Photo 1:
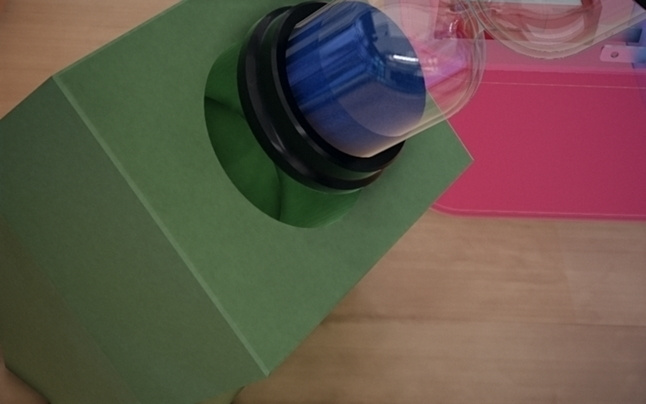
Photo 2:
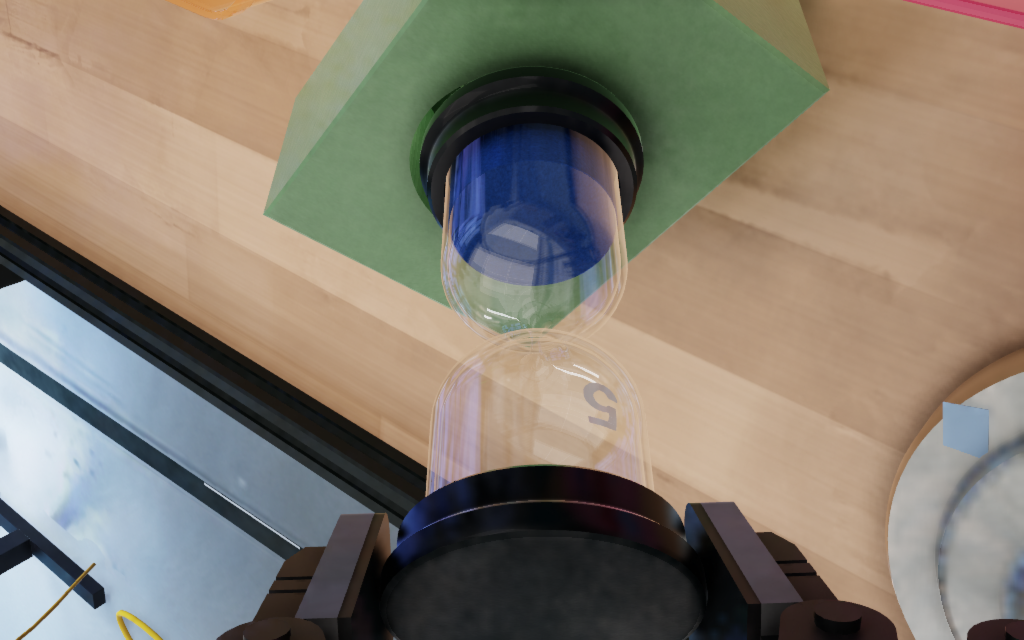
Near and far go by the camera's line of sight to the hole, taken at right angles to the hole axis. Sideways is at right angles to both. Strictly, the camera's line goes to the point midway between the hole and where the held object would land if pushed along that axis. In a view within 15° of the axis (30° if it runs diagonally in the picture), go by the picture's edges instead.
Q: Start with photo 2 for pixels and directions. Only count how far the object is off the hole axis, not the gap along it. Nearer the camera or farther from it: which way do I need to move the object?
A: Farther from it.
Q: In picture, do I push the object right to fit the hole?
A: No
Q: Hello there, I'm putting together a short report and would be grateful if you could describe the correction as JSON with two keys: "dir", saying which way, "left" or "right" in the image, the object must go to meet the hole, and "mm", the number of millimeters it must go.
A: {"dir": "left", "mm": 2}
